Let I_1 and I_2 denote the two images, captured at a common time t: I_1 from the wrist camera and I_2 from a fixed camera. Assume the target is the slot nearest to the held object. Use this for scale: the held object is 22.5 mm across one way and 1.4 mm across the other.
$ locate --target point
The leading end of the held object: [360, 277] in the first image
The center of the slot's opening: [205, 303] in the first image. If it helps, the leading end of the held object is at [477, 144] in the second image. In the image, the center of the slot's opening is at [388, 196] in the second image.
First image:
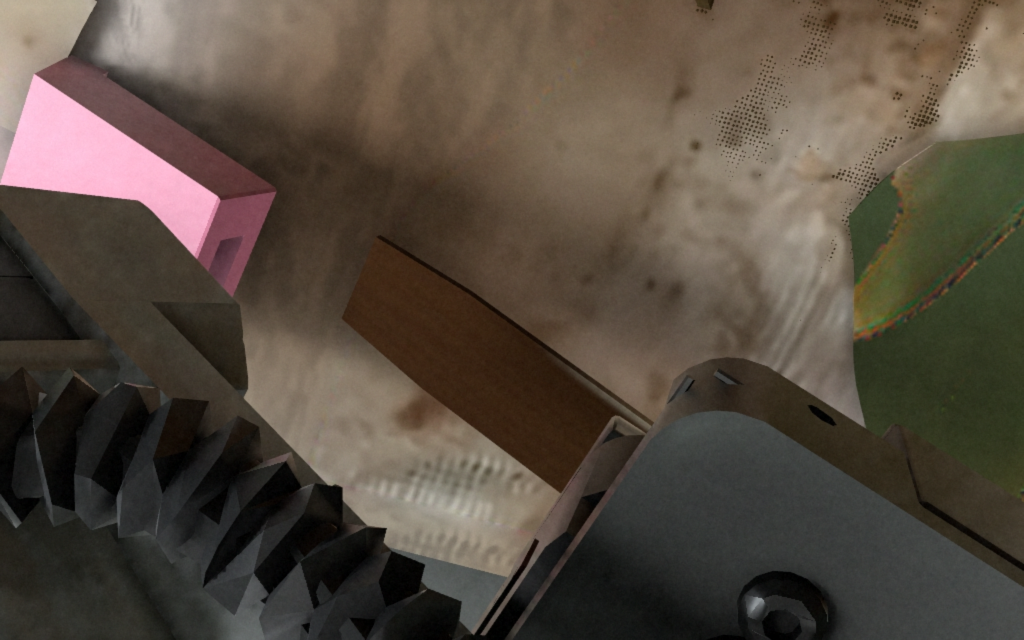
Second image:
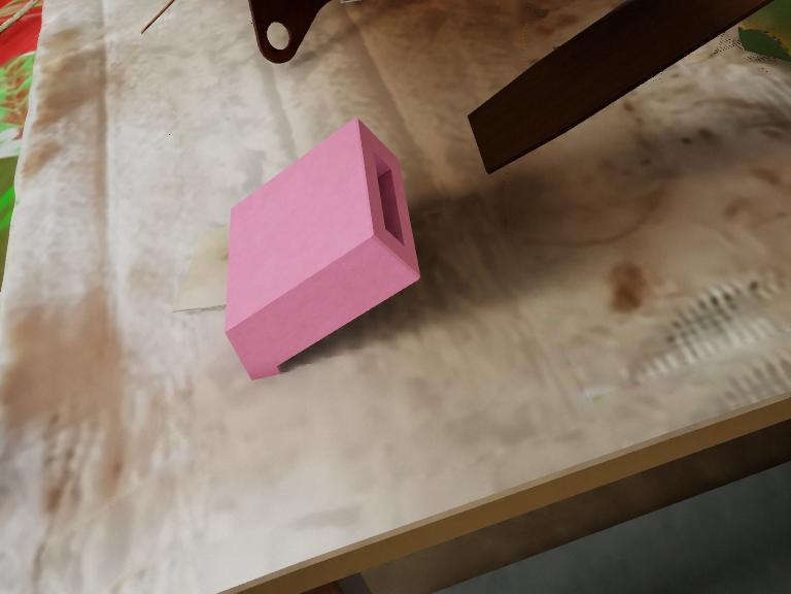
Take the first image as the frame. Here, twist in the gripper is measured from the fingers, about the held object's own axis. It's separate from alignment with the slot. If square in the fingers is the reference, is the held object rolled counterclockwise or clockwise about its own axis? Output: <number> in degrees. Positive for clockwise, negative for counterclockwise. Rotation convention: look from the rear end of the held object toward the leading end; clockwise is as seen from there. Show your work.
Across its leading end, its midline runs from [343, 317] to [378, 235]
Square in the fingers, that would run from [337, 320] to [384, 233]
So it's rolled about 12° counterclockwise
Final answer: -12
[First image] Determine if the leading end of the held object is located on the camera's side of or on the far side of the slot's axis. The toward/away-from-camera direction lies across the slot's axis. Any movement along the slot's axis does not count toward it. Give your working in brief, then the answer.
The first image: leading end at [360, 277], slot at [205, 303]
The second image: leading end at [477, 144], slot at [388, 196]
Let g be the gap along the axis, d the offset away from the first image's camera, and s the offset downward in the first image
s ≈ -19.5 mm
In the first image it looks 19.1 mm out along the axis: 0.9 g + 0.44 d + 0.02 s = 19.1
In the second image it looks 1.6 mm across the axis (down is positive): 0.99 d + 0.14 s = 1.6
Solving: g = 19.5 mm, d = 4.4 mm
Final answer: far side
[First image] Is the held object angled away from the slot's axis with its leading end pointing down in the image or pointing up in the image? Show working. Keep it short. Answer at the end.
Leading end at [360, 277]
30 mm back along its center line: [489, 373]
If it were straight, that would be at [494, 366]
The difference has a component of 8.3 px down in the image
At about 5.68 px/mm, that's 8.3 / 5.68 = 1.5 mm
Its rear end leans asin(1.5 / 30) = 3° that way, so its leading end points up in the image
Final answer: up
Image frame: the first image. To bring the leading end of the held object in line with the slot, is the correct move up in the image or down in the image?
down
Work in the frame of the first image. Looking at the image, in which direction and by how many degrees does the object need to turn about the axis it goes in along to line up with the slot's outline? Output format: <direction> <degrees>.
clockwise 10
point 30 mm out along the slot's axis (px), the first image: [336, 394]
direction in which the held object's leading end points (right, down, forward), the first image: [-0.79, -0.57, 0.22]
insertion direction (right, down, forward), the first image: [-0.82, -0.53, 0.21]
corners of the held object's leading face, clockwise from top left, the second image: [467, 115], [470, 118], [489, 174], [486, 172]
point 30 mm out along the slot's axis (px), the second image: [498, 122]
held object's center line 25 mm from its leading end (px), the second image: [568, 84]
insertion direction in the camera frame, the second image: [-0.79, 0.48, 0.38]
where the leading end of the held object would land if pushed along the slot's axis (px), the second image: [413, 187]
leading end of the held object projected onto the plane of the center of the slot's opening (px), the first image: [277, 222]
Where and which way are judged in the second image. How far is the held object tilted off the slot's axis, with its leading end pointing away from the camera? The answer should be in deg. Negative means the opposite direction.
3
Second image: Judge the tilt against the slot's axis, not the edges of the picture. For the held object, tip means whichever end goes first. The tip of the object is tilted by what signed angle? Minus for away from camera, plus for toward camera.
-3°
